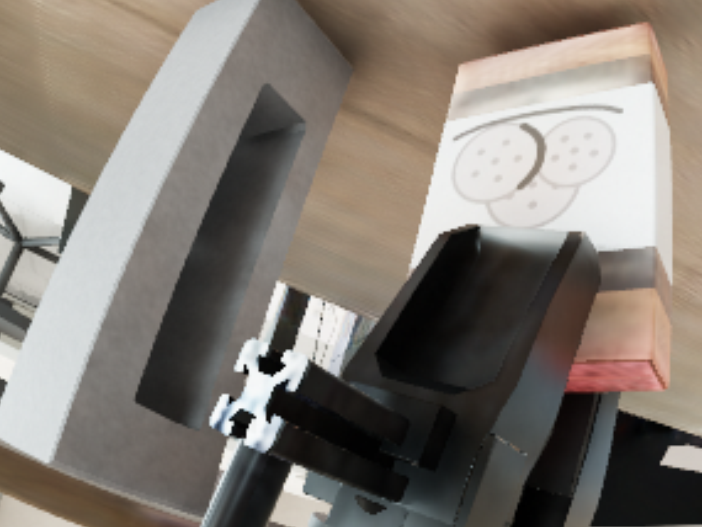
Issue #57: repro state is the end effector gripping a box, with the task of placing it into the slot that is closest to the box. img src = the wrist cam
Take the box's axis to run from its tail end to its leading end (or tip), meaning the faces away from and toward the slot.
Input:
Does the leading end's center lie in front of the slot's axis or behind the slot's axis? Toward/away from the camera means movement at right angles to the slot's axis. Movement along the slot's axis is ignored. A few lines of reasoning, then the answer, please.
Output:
Leading end at (445, 208), slot at (229, 242)
Gap along the axis ≈ 34.4 mm
Pushed straight in, it lands at (323, 225)
Its miss has a component of 94.3 px away from the viewer
Scale that way ≈ 3.1 px/mm
Offset = 94.3 / 3.1 = 30.4 mm
Final answer: Behind
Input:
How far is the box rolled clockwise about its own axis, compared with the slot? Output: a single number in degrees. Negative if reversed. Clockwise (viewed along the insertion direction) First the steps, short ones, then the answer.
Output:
Across its leading end, its midline runs from (407, 377) to (473, 82)
Matched to the slot, that would run from (408, 378) to (472, 81)
So it's rolled about 1° clockwise
Final answer: 1
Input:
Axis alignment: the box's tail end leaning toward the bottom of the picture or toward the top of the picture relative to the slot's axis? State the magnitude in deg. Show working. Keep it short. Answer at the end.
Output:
Leading end at (445, 208)
30 mm back along its center line: (580, 191)
If it were straight, that would be at (580, 190)
The difference has a component of 0.6 px toward the bottom of the picture
At about 5.2 px/mm, that's 0.6 / 5.2 = 0.1 mm
Its tail end leans asin(0.1 / 30) = 0° that way
Final answer: 0°
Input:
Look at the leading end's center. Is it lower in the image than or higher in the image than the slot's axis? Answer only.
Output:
Higher
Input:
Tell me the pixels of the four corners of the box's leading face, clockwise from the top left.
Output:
(459, 60), (486, 102), (427, 391), (385, 362)
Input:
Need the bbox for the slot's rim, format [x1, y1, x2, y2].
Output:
[132, 79, 308, 433]
